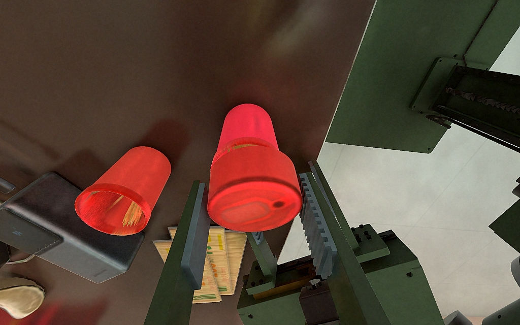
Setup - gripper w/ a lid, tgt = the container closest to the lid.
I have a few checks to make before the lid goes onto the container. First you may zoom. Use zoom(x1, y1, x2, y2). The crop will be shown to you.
zoom(180, 70, 350, 240)
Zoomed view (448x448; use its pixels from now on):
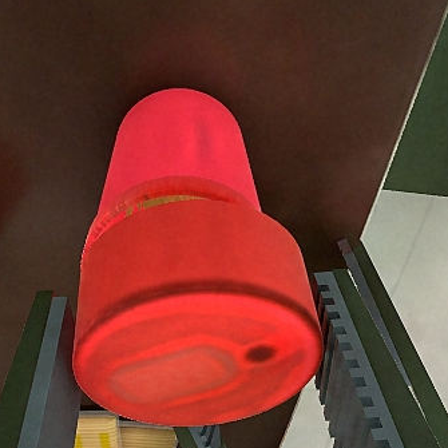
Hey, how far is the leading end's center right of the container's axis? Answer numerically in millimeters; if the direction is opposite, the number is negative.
+3.1
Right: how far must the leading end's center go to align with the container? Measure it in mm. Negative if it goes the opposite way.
-3.1
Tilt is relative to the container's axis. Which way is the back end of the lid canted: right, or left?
It's canted right.
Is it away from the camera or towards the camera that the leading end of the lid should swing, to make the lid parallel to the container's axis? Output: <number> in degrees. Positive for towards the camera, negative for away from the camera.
-12
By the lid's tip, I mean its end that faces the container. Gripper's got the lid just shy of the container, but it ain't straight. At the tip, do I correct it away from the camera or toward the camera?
Away
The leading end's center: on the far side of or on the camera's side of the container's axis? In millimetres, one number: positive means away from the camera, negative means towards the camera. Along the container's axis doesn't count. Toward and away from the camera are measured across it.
-2.2
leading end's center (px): (193,284)
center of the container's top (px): (180,277)
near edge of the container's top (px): (178,188)
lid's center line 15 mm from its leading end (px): (198,338)
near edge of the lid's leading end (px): (194,199)
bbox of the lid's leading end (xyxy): [80, 199, 303, 347]
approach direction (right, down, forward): [-0.05, -0.55, 0.84]
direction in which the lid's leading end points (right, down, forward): [-0.08, -0.70, 0.70]
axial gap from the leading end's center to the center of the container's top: 5.9 mm
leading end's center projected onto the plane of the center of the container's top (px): (193,269)
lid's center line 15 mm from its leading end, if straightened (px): (195,328)
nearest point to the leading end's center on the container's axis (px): (180,292)
